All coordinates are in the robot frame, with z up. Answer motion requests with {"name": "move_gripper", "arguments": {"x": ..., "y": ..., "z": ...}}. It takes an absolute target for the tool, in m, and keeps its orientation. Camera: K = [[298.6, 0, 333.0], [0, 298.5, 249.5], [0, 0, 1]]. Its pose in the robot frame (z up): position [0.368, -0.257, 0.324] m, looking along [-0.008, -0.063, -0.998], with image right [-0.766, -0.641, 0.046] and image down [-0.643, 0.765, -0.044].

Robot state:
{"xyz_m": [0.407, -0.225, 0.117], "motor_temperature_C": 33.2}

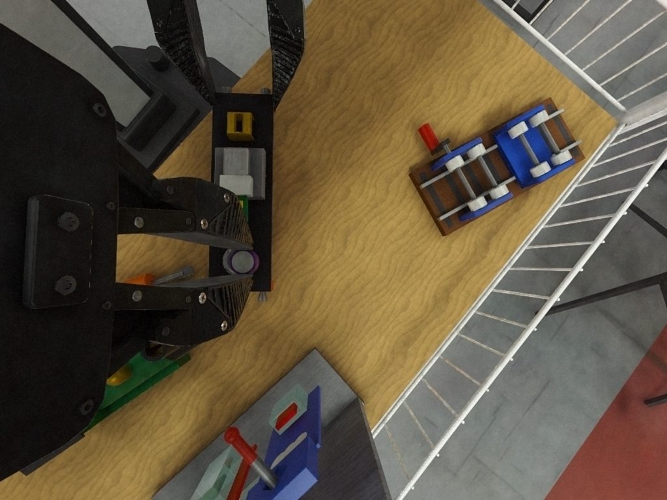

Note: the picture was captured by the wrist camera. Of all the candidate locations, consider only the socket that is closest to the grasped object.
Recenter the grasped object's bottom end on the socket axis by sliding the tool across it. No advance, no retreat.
{"name": "move_gripper", "arguments": {"x": 0.415, "y": -0.219, "z": 0.117}}

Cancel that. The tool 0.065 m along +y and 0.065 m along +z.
{"name": "move_gripper", "arguments": {"x": 0.407, "y": -0.160, "z": 0.182}}
